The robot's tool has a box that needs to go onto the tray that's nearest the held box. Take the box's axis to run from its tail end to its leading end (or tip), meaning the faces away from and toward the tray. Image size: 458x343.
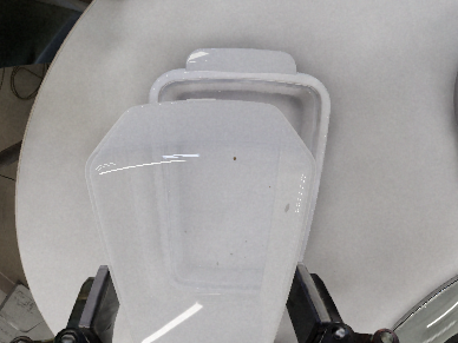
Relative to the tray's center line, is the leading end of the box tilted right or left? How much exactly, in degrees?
4° left
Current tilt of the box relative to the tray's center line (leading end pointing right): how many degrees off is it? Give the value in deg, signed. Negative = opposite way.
-4
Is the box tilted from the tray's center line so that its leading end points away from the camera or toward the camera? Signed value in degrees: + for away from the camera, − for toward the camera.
-1
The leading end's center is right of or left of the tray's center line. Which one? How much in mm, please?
20.0 mm left
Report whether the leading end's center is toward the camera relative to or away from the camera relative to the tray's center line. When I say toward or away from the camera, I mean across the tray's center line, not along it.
away
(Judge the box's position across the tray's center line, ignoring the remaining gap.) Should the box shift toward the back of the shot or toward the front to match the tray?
Toward the front
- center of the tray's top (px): [237, 204]
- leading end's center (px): [203, 224]
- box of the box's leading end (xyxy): [116, 100, 286, 302]
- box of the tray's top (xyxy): [149, 48, 330, 304]
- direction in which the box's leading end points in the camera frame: [0.03, -0.52, 0.86]
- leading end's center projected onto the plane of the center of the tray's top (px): [204, 217]
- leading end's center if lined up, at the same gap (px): [237, 210]
